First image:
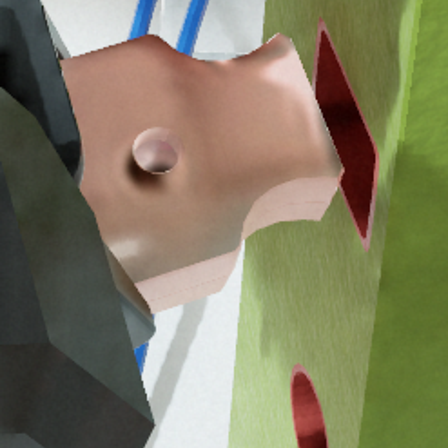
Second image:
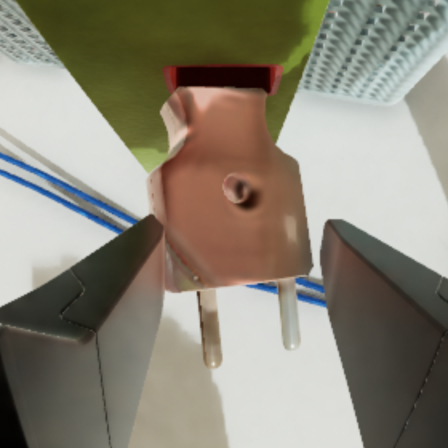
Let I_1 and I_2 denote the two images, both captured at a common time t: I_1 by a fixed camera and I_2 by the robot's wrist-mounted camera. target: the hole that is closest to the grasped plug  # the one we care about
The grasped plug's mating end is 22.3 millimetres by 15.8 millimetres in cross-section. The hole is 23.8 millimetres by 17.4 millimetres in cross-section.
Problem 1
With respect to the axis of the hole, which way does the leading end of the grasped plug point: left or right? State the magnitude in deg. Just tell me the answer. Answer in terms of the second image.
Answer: left, 7°
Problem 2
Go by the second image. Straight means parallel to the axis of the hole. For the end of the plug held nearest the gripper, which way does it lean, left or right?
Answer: right
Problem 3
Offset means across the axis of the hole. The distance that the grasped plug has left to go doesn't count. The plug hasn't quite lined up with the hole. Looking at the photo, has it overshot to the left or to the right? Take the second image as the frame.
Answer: It has overshot to the left.
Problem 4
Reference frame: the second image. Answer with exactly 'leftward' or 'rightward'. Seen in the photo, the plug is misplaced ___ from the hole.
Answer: leftward
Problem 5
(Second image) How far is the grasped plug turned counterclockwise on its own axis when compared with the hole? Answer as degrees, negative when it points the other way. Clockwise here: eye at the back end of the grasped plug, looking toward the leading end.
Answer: -20
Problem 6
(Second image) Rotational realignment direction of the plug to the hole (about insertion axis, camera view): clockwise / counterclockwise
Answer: counterclockwise
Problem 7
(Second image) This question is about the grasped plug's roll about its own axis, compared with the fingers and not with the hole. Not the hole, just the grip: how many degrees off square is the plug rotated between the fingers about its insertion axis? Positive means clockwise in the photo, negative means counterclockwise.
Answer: 17°
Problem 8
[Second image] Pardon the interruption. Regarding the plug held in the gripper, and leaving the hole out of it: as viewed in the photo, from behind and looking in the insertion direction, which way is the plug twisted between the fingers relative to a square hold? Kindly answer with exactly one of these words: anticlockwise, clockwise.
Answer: clockwise
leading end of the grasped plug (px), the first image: (310, 124)
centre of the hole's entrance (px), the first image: (343, 134)
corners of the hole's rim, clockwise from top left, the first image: (321, 23), (377, 154), (365, 245), (312, 115)
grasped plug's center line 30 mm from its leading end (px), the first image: (92, 182)
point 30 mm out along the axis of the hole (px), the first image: (117, 172)
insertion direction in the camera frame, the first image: [0.93, -0.17, 0.32]
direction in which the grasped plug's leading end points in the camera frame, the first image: [0.88, -0.25, 0.39]
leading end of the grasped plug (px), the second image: (211, 96)
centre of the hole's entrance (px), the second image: (222, 81)
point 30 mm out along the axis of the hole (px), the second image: (223, 212)
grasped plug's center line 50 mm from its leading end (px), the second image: (238, 320)
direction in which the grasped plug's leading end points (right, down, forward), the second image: [-0.11, -0.96, 0.26]
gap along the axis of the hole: 3.7 mm
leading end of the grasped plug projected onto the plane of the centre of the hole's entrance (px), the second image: (211, 81)
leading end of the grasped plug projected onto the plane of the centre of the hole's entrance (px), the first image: (337, 119)
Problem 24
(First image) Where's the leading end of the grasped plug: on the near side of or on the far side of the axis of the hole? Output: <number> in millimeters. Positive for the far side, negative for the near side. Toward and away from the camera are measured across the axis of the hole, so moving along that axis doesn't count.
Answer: 1.7
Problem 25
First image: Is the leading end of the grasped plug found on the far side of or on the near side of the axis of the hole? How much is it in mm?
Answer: far side, 1.7 mm
